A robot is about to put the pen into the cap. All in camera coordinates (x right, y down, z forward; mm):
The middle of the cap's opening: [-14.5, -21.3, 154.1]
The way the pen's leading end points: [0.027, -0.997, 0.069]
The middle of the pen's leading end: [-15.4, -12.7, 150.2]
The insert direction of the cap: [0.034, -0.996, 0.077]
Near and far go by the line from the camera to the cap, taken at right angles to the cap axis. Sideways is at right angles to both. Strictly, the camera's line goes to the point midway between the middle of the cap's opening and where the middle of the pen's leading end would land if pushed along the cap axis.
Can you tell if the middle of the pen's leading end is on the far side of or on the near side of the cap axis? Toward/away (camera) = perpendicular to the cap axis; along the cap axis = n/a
Near side
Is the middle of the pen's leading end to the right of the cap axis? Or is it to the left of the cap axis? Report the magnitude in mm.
Left, 1.0 mm
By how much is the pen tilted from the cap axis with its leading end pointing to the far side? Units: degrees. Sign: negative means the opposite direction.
0
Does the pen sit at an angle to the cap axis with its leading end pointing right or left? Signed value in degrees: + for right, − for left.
0
